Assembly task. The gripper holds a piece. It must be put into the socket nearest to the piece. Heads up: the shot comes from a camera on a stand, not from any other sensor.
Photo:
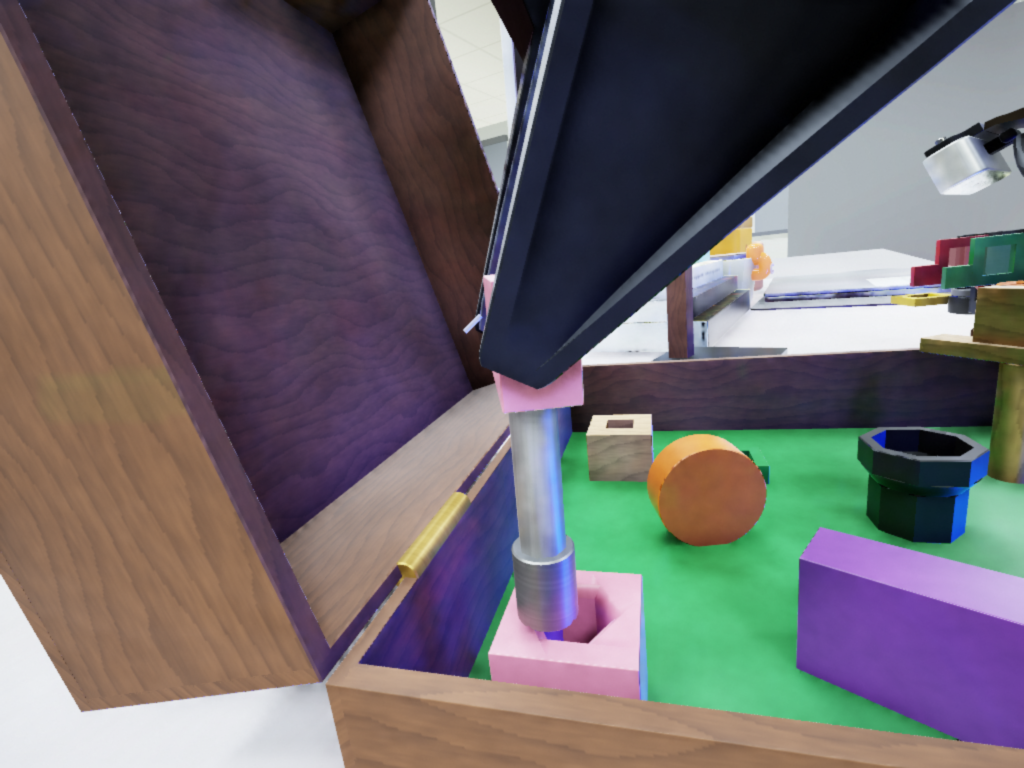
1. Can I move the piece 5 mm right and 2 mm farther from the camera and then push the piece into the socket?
Yes. It's already straight, so go ahead.
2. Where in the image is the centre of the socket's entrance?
(571, 609)
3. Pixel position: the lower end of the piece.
(547, 611)
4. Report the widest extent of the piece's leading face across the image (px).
61
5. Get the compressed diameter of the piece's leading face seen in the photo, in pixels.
41
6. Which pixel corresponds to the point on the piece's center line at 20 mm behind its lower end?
(540, 514)
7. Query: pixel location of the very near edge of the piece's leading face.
(549, 633)
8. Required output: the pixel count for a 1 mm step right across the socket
5.2
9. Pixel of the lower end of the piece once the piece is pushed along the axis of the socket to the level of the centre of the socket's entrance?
(548, 620)
